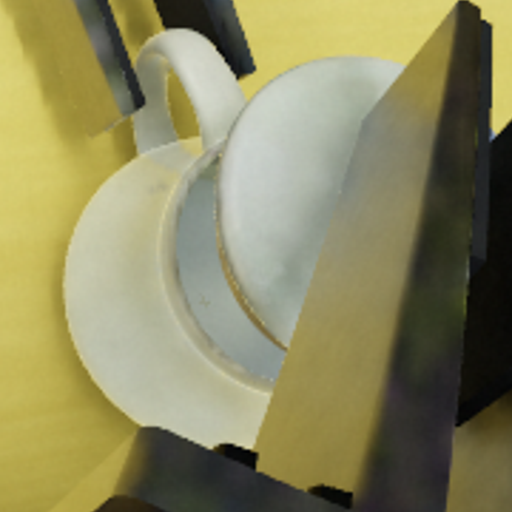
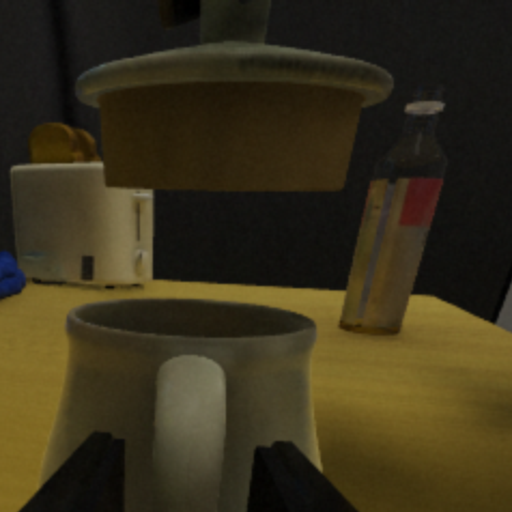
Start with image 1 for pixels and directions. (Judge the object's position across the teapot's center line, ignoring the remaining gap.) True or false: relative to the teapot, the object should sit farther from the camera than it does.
True

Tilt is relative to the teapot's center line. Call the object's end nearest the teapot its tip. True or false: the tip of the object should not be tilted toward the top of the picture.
False
